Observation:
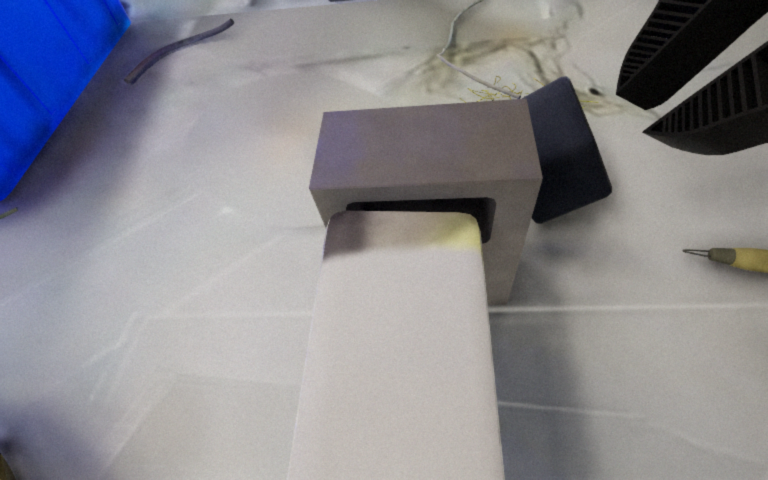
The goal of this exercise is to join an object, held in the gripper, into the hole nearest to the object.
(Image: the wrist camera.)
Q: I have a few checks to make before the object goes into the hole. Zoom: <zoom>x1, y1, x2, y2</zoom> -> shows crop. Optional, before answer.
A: <zoom>240, 60, 660, 480</zoom>
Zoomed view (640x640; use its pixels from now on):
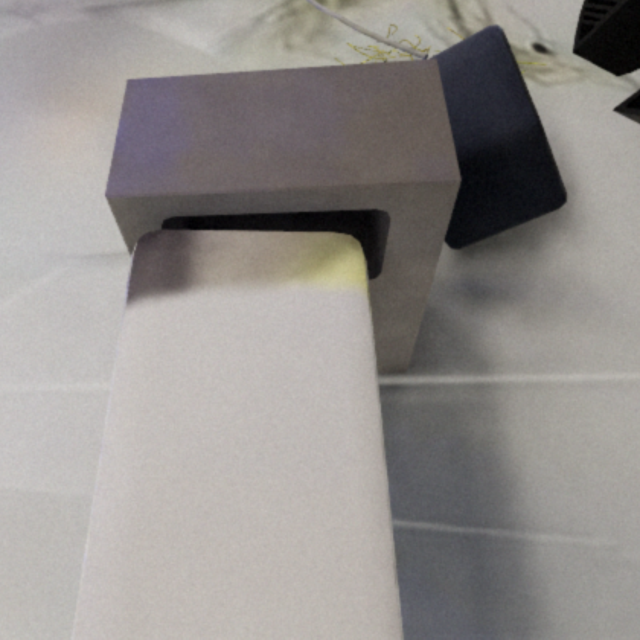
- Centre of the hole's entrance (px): (275, 250)
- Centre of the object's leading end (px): (248, 259)
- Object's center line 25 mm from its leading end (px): (246, 341)
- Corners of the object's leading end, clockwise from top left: (145, 223), (354, 228), (338, 291), (157, 286)
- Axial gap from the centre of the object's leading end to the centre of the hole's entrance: 0.0055 m
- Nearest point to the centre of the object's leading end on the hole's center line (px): (275, 267)
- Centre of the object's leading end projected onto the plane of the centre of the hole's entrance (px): (248, 243)
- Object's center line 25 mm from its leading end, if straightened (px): (245, 342)
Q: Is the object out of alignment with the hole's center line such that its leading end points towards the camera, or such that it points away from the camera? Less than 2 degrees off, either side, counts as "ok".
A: ok
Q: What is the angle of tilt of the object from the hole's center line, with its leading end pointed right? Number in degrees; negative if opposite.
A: 0
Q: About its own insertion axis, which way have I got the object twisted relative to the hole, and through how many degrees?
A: Clockwise, through 6 degrees.
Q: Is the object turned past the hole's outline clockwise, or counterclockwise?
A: clockwise
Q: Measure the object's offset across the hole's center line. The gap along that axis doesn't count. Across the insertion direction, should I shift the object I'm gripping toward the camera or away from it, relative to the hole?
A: I should shift it away from the camera.
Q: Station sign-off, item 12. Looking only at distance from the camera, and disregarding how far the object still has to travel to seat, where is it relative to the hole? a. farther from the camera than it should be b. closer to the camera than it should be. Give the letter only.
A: b
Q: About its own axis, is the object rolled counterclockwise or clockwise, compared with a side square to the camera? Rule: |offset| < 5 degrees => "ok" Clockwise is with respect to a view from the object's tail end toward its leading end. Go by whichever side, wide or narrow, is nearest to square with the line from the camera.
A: ok
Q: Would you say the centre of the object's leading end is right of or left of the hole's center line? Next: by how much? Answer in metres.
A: 0.0074 m left
